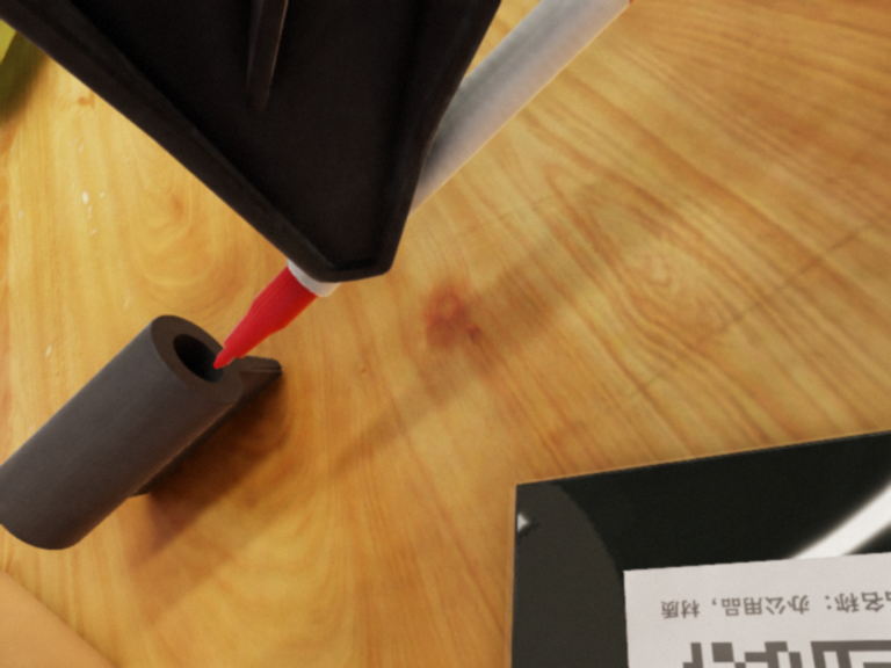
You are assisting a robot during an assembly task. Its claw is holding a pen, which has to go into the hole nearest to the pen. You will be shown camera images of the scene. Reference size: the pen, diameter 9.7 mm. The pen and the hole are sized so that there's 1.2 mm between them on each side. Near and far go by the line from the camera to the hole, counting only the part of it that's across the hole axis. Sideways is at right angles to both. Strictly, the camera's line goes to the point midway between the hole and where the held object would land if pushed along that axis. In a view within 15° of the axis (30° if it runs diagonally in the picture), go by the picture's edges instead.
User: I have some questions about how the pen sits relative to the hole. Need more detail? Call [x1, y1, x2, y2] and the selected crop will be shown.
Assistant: [80, 250, 330, 500]
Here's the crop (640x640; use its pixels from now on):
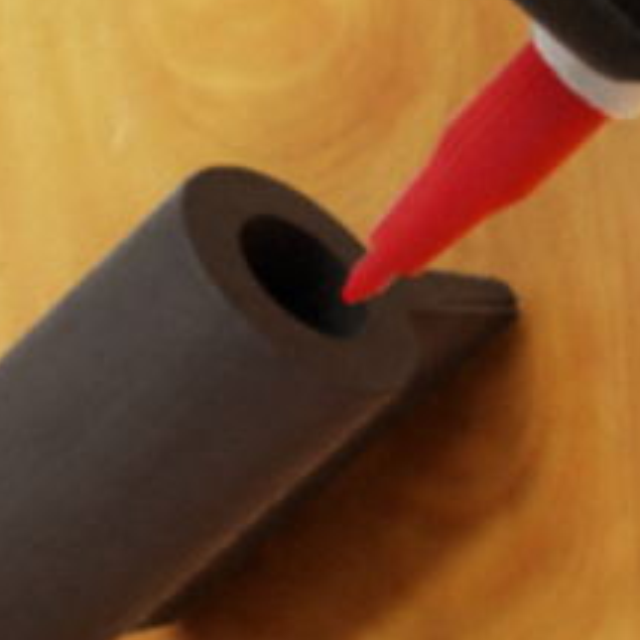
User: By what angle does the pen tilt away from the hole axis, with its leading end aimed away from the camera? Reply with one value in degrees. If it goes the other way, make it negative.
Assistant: 1
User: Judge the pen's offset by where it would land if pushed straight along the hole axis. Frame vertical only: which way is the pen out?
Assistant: Toward the bottom
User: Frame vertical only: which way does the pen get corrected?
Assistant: Toward the top
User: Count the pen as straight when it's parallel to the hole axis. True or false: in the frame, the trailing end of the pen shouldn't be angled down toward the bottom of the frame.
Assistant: False
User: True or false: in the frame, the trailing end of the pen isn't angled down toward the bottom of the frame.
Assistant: True
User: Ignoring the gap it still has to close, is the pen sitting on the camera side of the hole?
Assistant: Yes
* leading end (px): [347, 298]
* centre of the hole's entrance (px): [305, 276]
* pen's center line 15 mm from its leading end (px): [491, 157]
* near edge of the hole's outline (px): [275, 302]
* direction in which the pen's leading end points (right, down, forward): [-0.72, 0.65, 0.22]
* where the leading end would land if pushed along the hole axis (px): [288, 352]
